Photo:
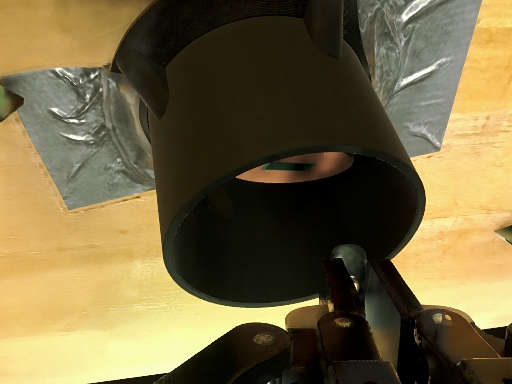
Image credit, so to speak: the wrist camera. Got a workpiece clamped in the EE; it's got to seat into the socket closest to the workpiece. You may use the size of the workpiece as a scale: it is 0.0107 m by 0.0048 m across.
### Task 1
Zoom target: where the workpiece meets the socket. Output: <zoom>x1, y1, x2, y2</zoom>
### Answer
<zoom>220, 100, 470, 350</zoom>
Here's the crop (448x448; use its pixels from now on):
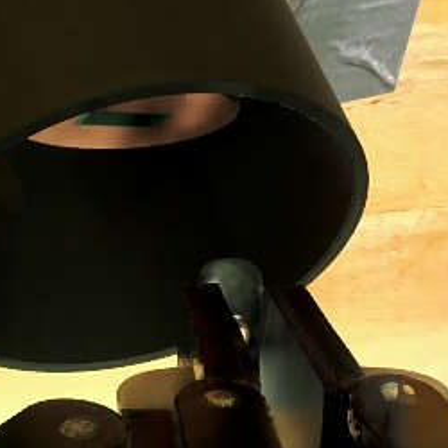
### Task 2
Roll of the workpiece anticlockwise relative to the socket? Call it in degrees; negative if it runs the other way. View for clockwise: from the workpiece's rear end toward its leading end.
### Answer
12.3
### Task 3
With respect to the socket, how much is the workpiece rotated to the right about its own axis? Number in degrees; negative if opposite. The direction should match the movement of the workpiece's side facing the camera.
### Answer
-12.3
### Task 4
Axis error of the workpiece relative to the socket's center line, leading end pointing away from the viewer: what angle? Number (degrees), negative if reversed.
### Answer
-1.0
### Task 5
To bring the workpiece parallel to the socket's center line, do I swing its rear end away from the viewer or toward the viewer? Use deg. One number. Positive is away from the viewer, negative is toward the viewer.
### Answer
-1.0
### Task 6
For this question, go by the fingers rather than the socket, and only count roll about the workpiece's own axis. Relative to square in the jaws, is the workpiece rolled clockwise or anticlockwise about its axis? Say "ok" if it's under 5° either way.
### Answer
ok
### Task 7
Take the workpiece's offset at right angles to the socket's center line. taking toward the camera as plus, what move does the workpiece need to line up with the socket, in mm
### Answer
+2.1 mm
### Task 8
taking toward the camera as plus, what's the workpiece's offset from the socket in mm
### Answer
-2.1 mm
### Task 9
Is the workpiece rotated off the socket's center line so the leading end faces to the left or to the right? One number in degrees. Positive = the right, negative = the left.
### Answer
1.1
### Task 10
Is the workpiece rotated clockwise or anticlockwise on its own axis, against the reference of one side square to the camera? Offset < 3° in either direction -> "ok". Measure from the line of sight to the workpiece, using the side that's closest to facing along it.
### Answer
clockwise
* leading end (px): (228, 259)
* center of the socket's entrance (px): (122, 119)
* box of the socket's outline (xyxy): [79, 111, 166, 127]
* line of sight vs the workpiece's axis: 83.1°
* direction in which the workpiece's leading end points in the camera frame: [-0.02, -0.98, 0.22]
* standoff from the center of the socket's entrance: 26.2 mm
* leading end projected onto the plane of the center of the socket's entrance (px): (217, 116)
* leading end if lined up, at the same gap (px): (130, 263)
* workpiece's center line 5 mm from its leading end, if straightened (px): (230, 288)
